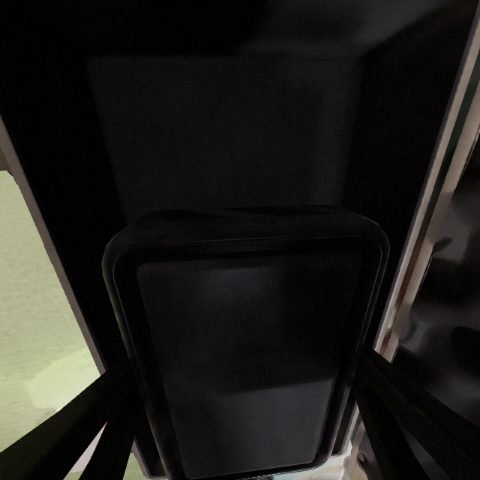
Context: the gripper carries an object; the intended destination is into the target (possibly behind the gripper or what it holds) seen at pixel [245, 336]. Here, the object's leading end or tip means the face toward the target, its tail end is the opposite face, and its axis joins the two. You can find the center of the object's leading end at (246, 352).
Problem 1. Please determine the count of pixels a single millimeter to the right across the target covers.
2.0
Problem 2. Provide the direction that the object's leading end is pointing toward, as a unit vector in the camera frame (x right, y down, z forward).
[-0.09, -0.37, 0.92]
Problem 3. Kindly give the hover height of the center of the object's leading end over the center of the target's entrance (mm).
2.6 mm
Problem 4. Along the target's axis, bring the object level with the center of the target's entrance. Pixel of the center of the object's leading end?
(246, 347)
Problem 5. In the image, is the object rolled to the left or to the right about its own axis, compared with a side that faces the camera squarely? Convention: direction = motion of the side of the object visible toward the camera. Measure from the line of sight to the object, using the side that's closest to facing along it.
Right
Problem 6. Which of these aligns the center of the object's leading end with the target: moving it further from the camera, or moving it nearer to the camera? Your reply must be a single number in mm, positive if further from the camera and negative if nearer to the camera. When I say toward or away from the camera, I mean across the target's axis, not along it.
-7.7
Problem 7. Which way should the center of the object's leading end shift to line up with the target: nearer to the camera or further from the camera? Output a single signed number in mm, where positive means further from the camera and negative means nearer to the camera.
-7.7
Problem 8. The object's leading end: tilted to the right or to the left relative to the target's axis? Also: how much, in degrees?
Left, 1 degree
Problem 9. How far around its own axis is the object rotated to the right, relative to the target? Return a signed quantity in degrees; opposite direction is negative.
1
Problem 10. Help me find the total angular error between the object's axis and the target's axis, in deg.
1 degree
